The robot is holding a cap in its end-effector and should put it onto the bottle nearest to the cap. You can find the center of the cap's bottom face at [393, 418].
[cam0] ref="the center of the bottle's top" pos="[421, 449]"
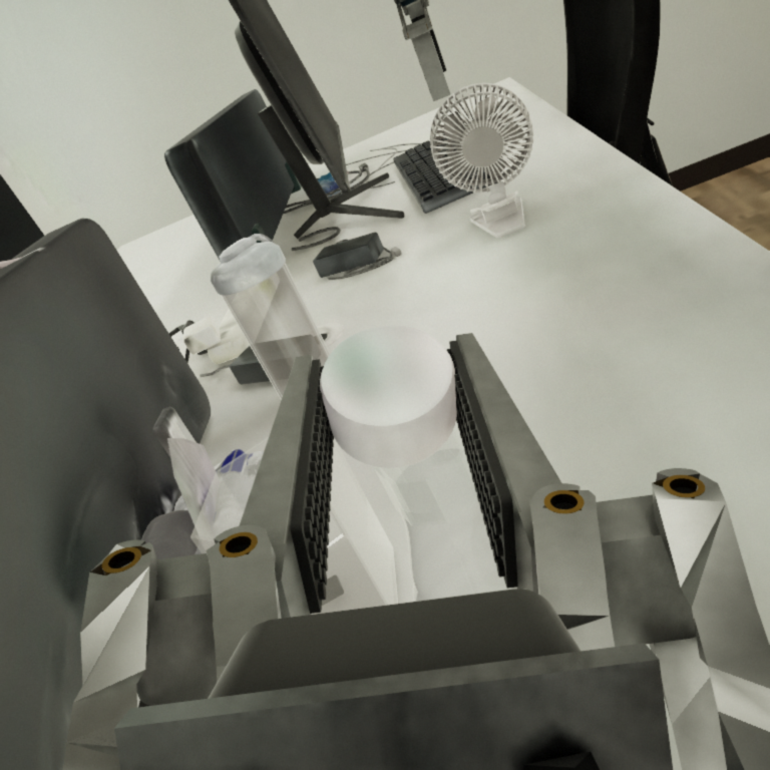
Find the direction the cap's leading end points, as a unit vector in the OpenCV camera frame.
[0.10, 0.64, 0.76]

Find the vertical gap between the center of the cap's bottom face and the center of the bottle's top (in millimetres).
12.0 mm

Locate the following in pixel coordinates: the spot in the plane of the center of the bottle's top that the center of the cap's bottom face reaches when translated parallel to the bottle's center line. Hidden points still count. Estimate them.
[410, 452]

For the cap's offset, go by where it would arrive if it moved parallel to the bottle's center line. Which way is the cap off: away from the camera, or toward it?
away

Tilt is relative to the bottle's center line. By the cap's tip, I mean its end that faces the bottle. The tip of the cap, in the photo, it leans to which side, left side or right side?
left

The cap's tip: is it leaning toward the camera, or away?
away

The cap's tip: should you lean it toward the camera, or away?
toward
